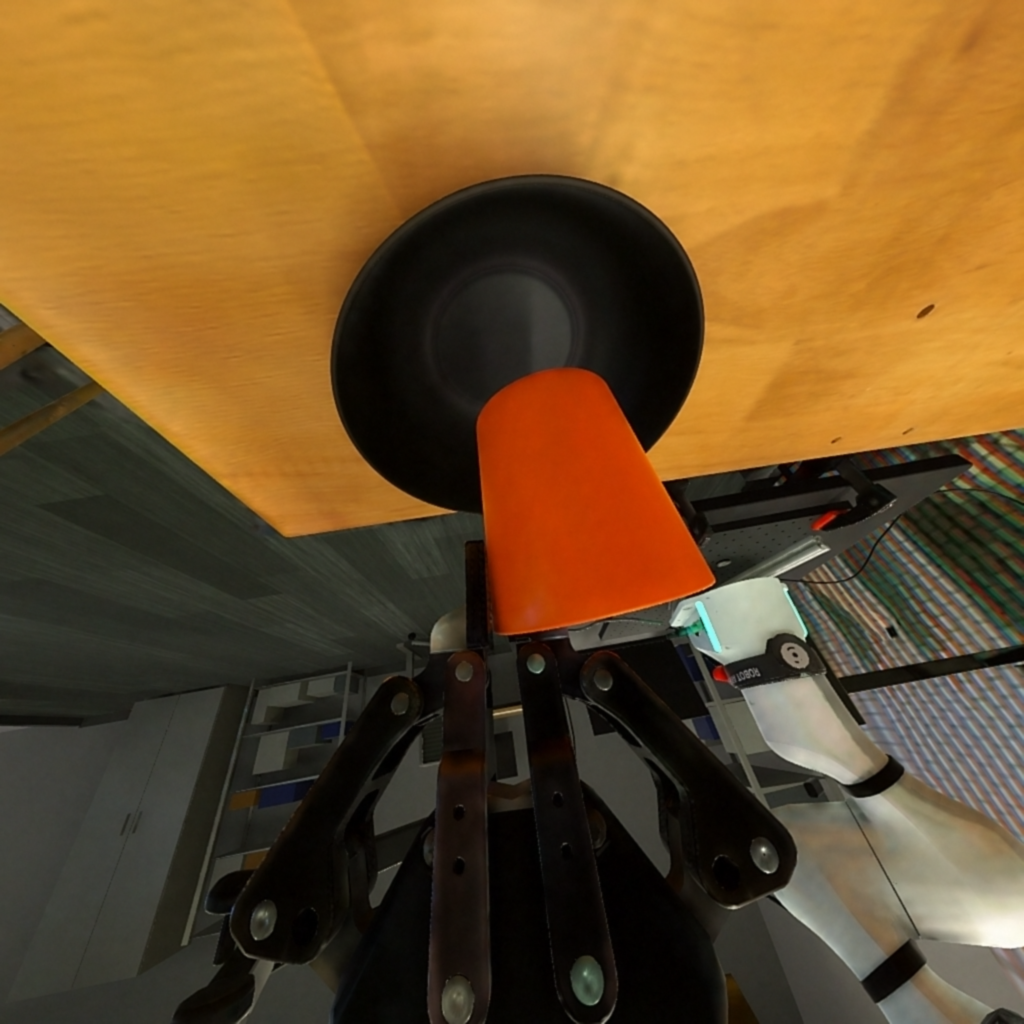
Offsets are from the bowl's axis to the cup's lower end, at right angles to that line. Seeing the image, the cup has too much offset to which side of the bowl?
The right

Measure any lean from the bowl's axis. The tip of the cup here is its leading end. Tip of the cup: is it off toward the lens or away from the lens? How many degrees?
Toward the lens, 20°

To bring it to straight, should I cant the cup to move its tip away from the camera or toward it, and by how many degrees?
Tip away from the camera, 20°

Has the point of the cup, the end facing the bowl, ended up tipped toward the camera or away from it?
Toward the camera

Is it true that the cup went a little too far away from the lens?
No

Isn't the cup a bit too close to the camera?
Yes
